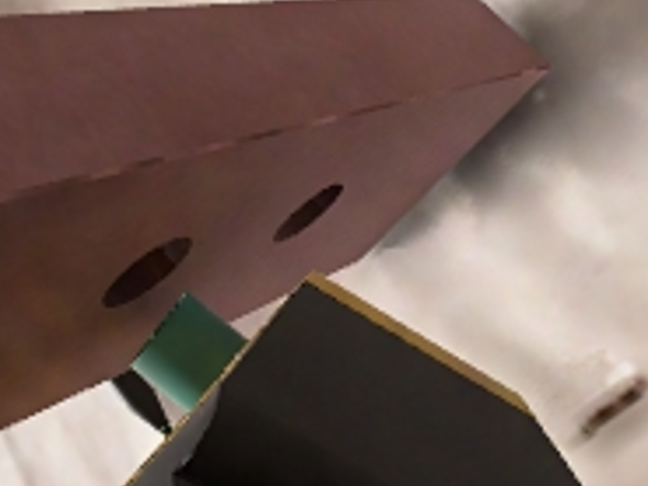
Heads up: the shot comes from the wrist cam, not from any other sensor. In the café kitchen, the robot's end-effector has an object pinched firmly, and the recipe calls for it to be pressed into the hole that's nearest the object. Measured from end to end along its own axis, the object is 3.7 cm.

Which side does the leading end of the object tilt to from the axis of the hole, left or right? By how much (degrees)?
Left, 14°
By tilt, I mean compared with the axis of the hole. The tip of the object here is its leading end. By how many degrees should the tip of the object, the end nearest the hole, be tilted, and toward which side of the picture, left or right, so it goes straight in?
14° to the right
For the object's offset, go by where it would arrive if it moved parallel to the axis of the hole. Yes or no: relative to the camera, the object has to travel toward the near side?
Yes
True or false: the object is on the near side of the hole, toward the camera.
False
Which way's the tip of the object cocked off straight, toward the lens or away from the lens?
Toward
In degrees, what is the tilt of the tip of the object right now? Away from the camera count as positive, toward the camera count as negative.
-14°
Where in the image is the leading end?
[158, 326]
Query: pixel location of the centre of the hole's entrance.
[147, 272]
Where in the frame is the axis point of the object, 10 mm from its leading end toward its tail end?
[206, 366]
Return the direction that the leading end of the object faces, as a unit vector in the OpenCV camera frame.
[-0.78, -0.61, 0.11]
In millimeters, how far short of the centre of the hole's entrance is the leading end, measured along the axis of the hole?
5.6 mm
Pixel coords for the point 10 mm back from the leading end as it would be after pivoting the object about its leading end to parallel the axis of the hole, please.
[195, 377]
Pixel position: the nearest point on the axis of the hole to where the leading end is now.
[169, 301]
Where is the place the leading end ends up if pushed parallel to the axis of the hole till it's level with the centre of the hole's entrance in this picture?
[138, 299]
